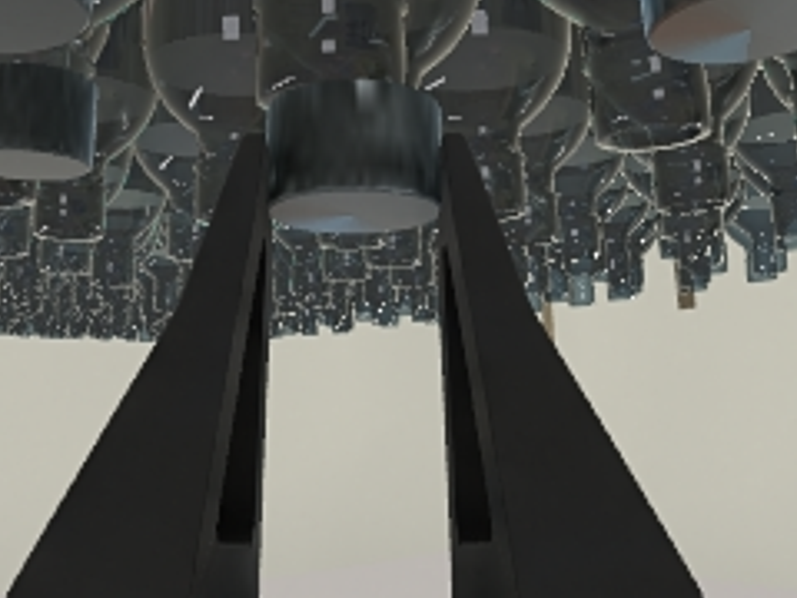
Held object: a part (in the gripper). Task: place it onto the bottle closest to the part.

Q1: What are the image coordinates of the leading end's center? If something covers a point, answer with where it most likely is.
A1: (353, 112)
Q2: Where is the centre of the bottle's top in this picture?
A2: (331, 102)
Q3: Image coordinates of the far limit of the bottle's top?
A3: (332, 122)
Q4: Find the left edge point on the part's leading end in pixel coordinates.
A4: (267, 113)
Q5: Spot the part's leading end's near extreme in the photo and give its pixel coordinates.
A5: (354, 78)
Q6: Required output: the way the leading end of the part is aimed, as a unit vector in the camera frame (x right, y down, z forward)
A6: [0.00, -0.94, 0.33]
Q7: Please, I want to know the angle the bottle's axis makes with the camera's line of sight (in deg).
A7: 72.8
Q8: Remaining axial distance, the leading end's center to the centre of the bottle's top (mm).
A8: 2.4 mm
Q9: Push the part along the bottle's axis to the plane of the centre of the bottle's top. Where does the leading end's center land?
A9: (353, 98)
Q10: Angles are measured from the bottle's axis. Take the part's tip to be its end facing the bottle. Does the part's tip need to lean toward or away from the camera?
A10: It needs to lean toward the camera.
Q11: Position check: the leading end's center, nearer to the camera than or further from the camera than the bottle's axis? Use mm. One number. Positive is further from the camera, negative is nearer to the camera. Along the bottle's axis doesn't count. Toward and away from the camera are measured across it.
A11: -1.6
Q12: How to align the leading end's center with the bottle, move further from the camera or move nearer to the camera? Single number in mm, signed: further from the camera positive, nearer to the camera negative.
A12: 1.6
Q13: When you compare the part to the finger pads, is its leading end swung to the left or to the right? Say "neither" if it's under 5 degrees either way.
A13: neither
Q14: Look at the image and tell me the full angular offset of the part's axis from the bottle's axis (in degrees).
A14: 4.6
